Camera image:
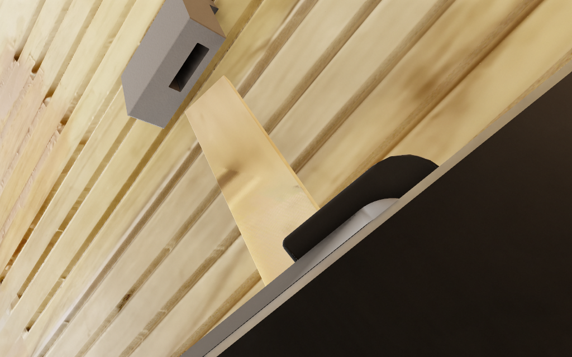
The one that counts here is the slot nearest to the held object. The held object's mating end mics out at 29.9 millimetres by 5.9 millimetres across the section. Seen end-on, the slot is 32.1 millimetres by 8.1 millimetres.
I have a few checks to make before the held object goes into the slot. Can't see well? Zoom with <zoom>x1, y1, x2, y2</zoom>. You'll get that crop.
<zoom>90, 50, 330, 290</zoom>
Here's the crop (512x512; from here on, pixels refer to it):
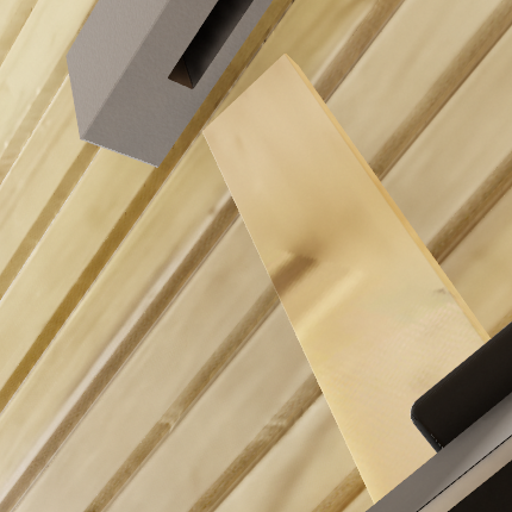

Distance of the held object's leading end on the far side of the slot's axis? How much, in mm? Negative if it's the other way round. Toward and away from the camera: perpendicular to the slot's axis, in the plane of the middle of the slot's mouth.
+6.4

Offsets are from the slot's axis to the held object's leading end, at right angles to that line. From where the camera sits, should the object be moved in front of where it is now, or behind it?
in front

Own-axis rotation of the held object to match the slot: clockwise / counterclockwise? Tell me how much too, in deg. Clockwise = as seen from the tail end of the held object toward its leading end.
counterclockwise, 15 degrees

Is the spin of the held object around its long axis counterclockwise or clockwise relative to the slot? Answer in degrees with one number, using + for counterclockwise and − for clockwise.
-15

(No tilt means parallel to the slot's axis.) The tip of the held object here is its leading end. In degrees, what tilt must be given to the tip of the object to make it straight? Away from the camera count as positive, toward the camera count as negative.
-7°

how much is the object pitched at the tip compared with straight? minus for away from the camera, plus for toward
-7°
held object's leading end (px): [250, 98]
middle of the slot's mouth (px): [210, 38]
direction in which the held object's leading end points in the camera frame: [-0.38, -0.58, 0.72]
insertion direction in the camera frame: [-0.33, -0.69, 0.64]
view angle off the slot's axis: 33 degrees
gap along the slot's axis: 21.8 mm
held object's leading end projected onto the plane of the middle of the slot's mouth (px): [232, 53]
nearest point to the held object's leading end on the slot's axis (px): [227, 84]
